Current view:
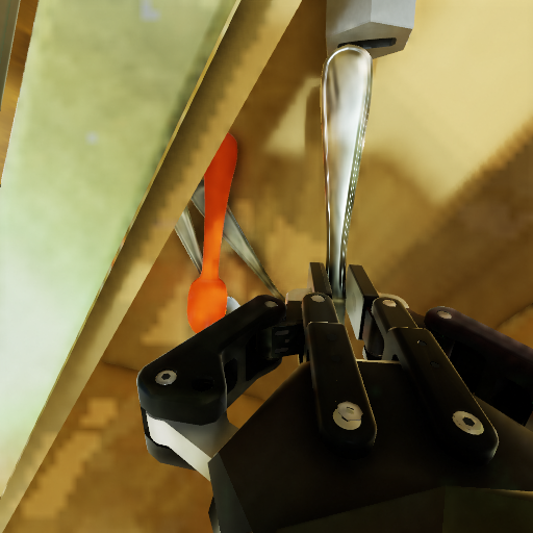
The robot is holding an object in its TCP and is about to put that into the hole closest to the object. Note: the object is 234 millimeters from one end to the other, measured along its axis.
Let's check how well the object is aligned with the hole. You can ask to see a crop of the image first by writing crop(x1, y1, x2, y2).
crop(200, 0, 480, 280)
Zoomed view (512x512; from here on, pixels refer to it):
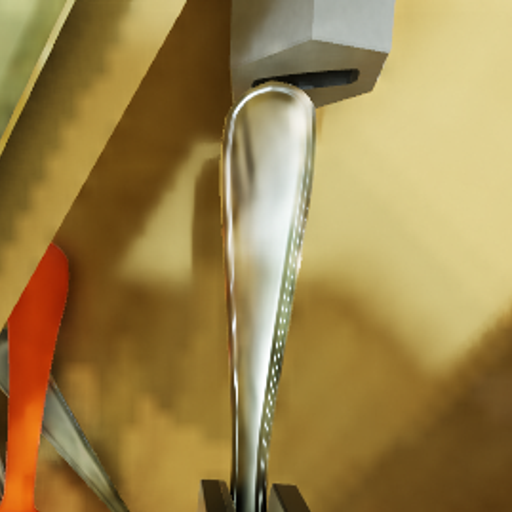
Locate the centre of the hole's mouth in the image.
(304, 81)
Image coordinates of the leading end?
(271, 86)
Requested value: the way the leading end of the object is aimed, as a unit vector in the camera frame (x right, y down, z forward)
[0.01, -0.98, -0.22]
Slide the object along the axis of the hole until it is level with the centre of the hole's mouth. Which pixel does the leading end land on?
(272, 71)
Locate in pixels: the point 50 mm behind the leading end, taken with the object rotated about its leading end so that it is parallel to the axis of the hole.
(262, 301)
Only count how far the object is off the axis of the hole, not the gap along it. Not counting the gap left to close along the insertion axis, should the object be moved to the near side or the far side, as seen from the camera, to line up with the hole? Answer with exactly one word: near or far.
far
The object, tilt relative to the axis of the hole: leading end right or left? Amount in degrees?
right, 1 degree
